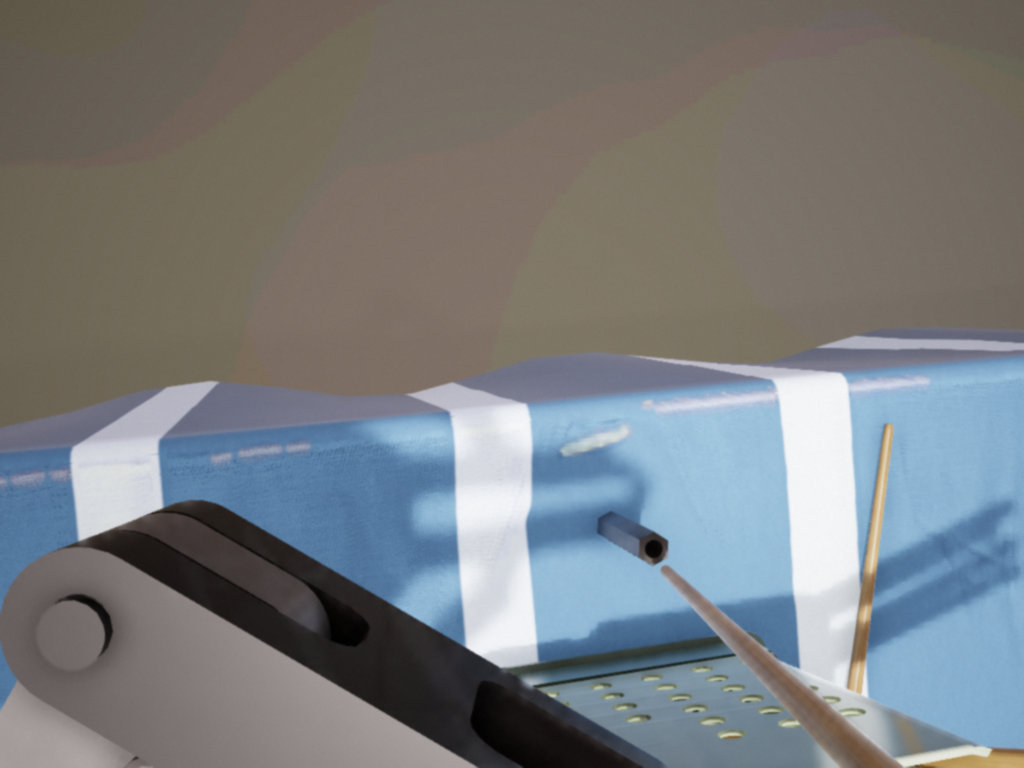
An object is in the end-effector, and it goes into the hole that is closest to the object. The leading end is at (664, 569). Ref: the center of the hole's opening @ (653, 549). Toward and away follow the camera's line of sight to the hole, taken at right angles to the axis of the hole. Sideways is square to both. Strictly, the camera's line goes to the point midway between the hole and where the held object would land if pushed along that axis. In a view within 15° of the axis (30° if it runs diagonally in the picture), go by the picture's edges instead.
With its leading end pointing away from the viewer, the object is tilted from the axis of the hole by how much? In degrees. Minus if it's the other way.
5.4
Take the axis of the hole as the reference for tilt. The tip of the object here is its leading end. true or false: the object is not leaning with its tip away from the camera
false
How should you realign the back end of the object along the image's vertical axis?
Tilt it up
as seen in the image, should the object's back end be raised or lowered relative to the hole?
it should be raised.
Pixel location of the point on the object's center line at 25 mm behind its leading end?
(682, 586)
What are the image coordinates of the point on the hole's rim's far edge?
(661, 553)
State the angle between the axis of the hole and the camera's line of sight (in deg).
20.5°
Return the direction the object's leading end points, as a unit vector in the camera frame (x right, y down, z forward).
[-0.06, -0.02, 1.00]
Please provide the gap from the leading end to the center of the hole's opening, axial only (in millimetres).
13.1 mm
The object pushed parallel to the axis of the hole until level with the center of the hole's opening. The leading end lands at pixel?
(651, 562)
